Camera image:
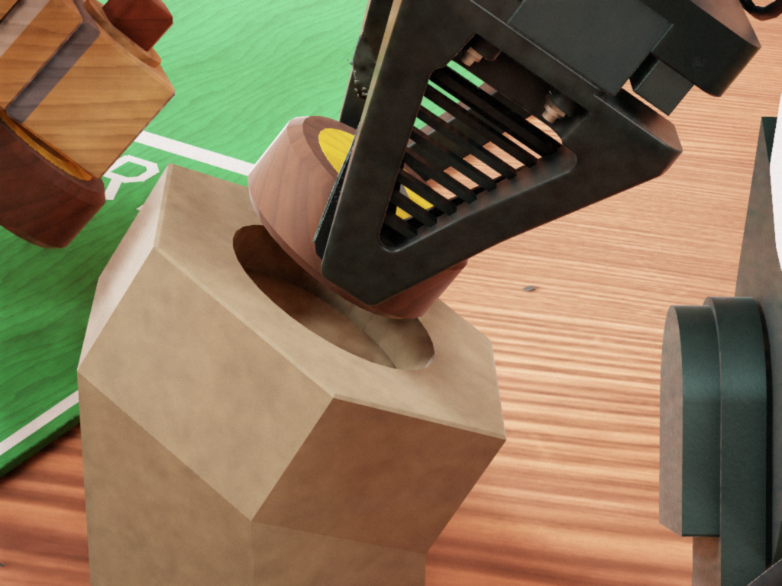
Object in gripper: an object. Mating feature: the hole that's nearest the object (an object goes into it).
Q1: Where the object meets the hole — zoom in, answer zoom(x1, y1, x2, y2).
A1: zoom(140, 120, 520, 500)
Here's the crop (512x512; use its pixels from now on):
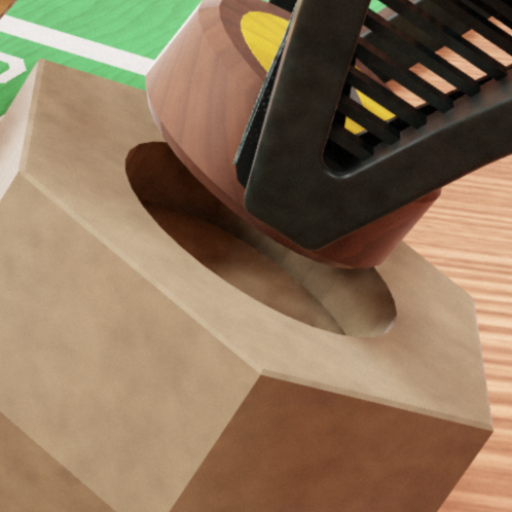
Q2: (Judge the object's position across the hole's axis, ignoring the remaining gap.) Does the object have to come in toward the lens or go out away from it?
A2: in
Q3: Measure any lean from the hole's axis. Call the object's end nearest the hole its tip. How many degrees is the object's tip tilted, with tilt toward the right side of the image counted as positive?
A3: -6°
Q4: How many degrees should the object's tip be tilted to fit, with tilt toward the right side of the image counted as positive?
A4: 6°
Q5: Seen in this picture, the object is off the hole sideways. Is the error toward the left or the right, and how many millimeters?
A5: Toward the left, 6.3 mm
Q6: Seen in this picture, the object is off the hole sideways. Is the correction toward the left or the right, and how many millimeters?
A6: Toward the right, 6.3 mm
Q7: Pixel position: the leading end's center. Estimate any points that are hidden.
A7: (259, 173)
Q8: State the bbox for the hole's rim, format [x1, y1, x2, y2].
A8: [125, 141, 395, 337]
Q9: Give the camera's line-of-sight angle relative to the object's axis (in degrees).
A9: 71°
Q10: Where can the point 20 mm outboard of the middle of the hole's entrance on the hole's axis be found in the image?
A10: (325, 141)
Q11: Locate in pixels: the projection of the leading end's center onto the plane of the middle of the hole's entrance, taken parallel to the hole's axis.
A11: (249, 189)
